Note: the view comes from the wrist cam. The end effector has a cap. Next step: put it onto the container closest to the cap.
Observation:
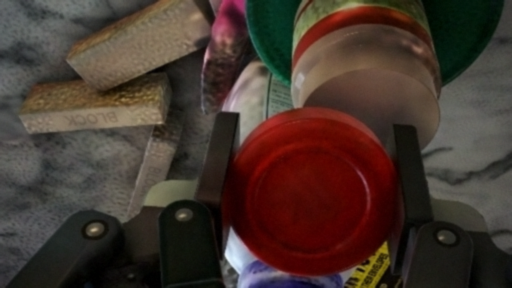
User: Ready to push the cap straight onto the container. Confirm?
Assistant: Not yet. Swing the cap's back end 3° left and 25° farther from the camera, pivoting on its leading end. Shift the cap 16 mm right and 5 mm closer to the camera. Then guide it straight on.
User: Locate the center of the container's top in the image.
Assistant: (368, 123)
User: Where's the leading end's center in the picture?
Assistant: (310, 183)
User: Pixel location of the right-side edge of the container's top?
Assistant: (440, 120)
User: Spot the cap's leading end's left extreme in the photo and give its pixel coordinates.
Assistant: (231, 187)
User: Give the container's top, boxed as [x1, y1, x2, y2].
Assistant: [298, 68, 440, 170]
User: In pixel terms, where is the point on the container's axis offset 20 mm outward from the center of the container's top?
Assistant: (372, 175)
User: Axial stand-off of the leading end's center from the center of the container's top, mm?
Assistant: 18 mm
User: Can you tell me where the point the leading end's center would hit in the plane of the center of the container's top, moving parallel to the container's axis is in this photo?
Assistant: (311, 137)
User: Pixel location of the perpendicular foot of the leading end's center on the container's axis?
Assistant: (372, 169)
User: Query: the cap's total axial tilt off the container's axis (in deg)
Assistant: 25°
